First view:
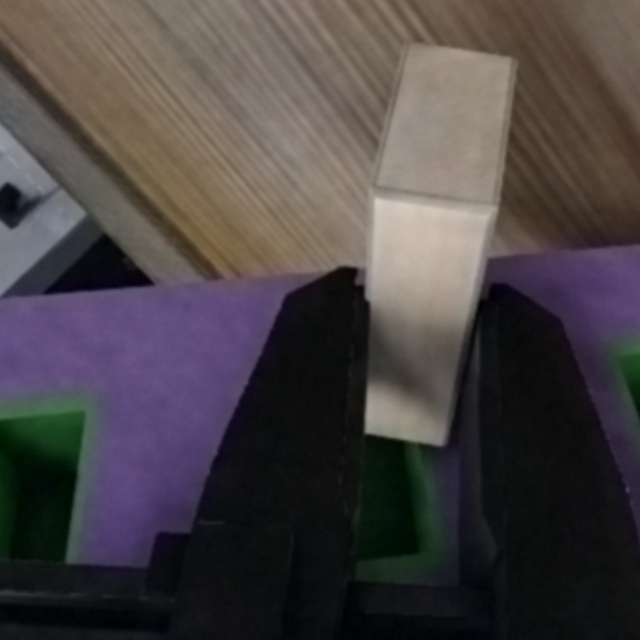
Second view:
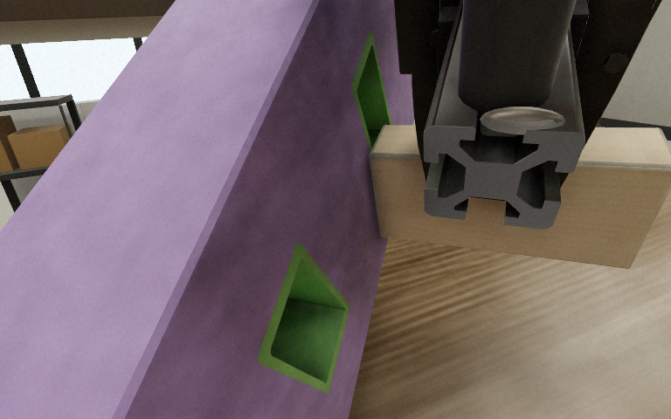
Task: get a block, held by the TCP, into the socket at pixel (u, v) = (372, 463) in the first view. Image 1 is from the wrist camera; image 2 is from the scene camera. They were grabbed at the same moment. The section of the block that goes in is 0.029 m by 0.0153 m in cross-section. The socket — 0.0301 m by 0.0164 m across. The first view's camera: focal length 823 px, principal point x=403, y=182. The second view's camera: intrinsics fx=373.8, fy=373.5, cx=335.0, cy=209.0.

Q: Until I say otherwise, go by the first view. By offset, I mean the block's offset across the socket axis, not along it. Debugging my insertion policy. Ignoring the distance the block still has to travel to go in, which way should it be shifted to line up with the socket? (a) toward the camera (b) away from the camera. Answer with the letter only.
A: a

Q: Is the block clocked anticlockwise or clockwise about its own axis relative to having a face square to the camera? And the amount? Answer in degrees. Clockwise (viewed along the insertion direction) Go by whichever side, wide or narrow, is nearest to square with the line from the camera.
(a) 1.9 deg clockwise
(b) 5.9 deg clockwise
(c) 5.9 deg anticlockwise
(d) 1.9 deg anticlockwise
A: a

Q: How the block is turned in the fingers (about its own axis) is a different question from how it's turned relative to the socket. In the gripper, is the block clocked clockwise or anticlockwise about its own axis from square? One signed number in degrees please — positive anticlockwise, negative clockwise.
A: -6.9

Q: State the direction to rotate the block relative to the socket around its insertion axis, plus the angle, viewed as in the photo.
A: counterclockwise, 17.3°

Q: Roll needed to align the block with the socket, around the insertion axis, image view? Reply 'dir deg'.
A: ccw 17.3

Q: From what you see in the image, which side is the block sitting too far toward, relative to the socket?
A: The right

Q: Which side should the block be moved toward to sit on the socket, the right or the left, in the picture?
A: left

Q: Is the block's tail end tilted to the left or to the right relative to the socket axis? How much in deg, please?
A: right, 0.3 deg

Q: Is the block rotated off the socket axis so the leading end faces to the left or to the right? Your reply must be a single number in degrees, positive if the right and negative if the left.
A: -0.3

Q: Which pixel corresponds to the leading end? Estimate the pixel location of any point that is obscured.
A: x=415, y=367

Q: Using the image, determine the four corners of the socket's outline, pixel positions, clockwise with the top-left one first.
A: x=316, y=386, x=408, y=377, x=437, y=551, x=330, y=565

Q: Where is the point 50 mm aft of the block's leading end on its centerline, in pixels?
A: x=440, y=175

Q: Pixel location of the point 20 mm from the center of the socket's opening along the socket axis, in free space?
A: x=376, y=404

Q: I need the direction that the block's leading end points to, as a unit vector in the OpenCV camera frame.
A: [-0.06, 0.68, 0.73]

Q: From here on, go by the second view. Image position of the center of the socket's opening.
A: x=376, y=114

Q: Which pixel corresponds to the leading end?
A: x=381, y=182

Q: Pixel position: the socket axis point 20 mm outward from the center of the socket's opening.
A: x=457, y=114

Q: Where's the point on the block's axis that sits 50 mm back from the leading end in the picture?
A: x=589, y=197

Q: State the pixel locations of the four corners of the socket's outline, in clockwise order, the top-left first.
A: x=372, y=42, x=391, y=130, x=379, y=174, x=356, y=91

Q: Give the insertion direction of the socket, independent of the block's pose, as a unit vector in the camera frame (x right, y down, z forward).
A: [-0.93, -0.09, 0.36]

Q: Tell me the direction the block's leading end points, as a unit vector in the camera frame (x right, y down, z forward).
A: [-0.93, -0.10, 0.37]

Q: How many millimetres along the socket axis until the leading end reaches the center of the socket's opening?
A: 0.4 mm

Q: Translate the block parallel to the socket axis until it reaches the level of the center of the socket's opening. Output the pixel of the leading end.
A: x=379, y=182

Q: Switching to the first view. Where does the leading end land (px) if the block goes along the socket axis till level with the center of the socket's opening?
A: x=415, y=368
